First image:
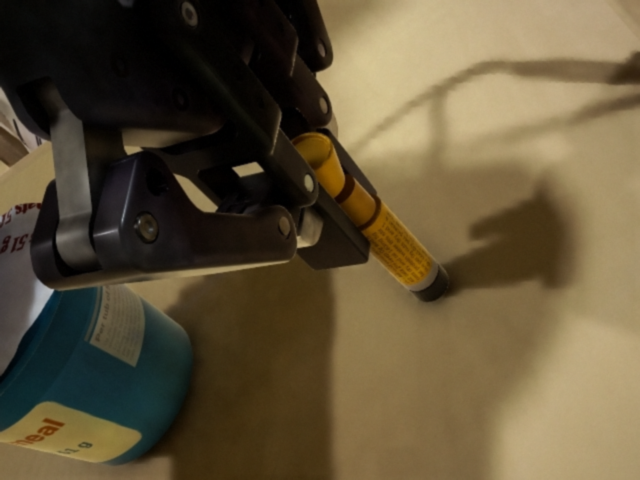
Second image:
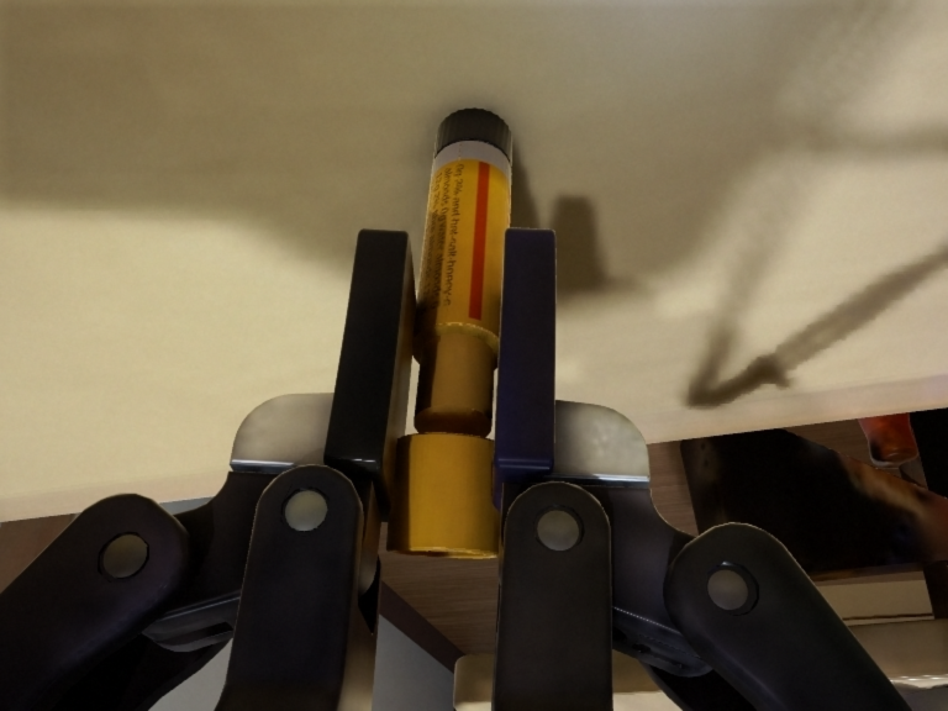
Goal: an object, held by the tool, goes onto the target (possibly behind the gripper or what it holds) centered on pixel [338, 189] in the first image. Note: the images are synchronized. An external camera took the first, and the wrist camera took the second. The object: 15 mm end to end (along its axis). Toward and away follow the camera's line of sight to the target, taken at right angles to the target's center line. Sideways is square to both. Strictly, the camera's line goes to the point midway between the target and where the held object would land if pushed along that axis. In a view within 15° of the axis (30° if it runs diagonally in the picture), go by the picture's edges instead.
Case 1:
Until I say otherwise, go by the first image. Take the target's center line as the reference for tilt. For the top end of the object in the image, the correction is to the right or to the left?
left
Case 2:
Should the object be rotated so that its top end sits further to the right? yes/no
no
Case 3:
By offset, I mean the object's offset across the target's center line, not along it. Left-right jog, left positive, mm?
-2.7 mm
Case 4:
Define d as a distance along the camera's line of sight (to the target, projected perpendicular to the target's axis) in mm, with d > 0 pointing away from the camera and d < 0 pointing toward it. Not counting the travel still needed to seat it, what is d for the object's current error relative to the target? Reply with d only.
2.1
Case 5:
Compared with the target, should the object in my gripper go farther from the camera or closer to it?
It should go closer to the camera.
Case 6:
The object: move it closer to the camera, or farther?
Closer
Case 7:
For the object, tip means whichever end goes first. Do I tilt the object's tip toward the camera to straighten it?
Yes.
